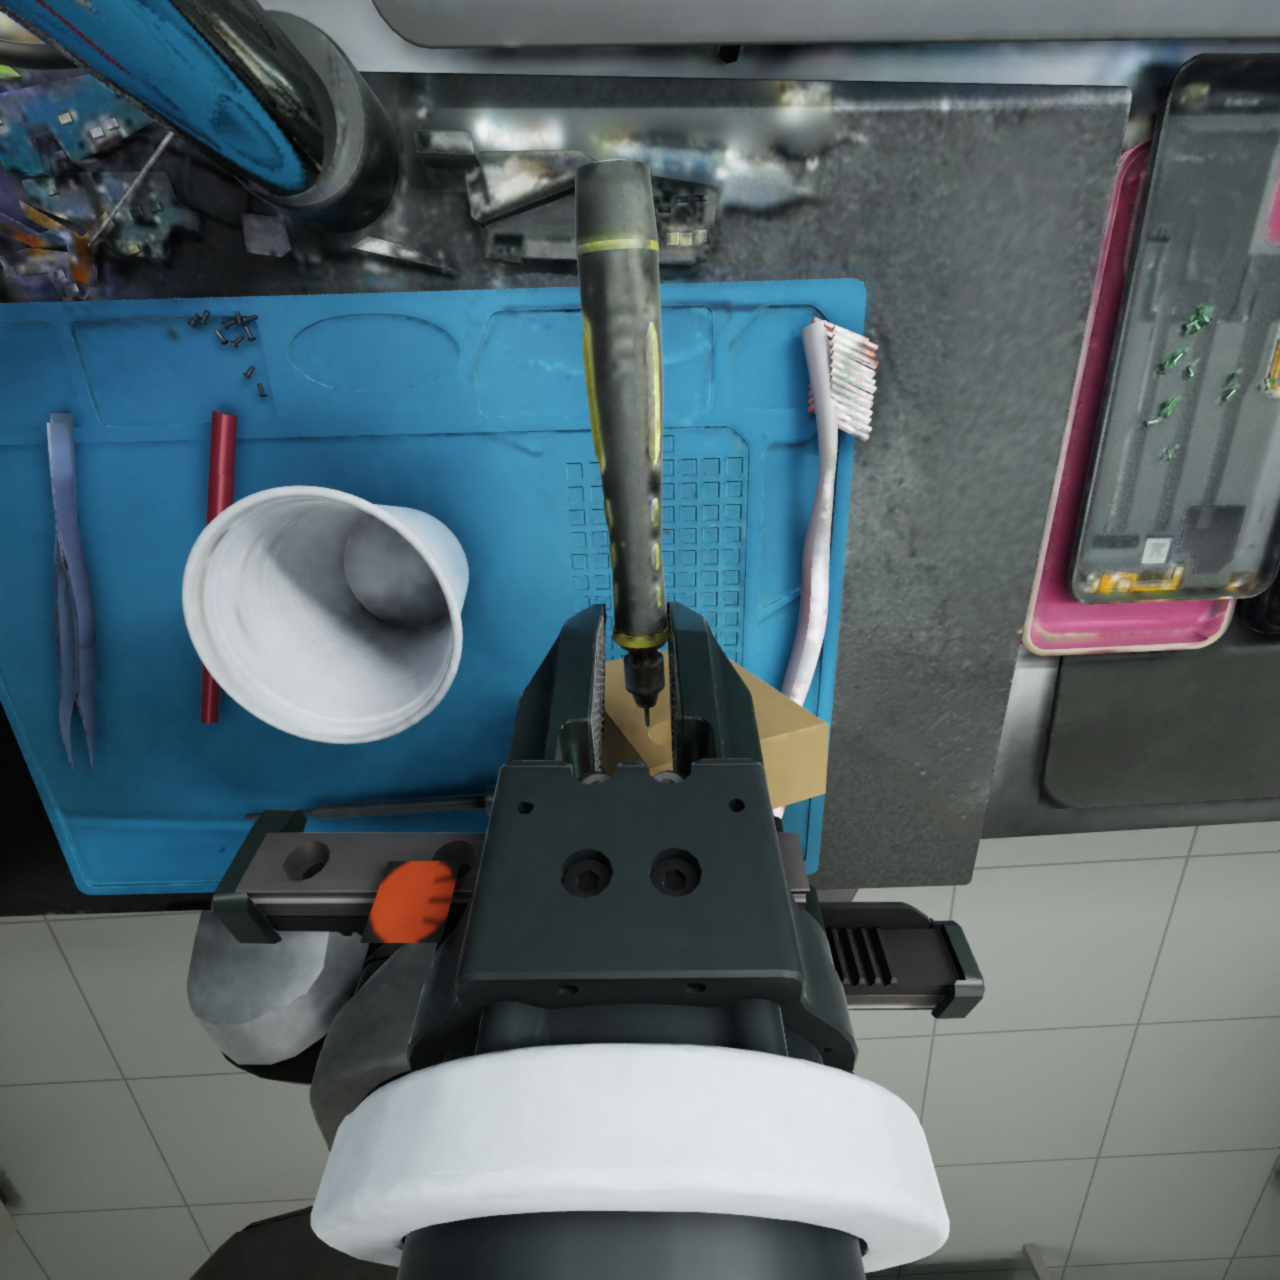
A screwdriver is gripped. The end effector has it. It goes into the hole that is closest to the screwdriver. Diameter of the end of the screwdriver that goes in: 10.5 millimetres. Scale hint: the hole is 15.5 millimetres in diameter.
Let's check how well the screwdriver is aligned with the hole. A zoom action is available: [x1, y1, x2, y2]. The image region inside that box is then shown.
[570, 560, 820, 810]
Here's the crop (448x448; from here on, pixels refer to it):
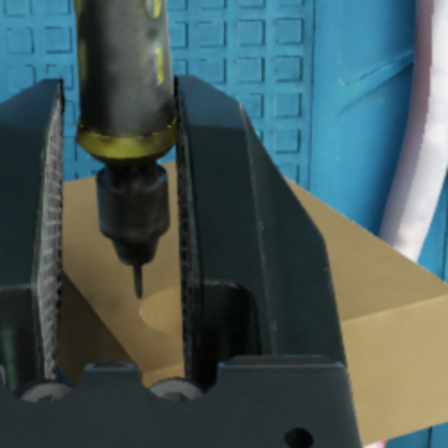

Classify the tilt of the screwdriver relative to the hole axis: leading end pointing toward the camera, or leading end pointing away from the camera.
away

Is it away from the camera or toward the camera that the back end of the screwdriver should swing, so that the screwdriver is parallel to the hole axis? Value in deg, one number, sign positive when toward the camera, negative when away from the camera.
-6

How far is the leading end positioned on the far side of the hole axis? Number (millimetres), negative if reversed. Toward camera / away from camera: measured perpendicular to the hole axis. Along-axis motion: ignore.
-0.3

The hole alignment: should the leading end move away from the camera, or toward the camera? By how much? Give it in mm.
0.3 mm away
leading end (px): (139, 297)
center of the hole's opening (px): (190, 309)
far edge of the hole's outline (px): (187, 285)
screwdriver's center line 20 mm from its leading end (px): (132, 182)
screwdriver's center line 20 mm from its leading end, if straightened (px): (132, 175)
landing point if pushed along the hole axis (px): (140, 312)
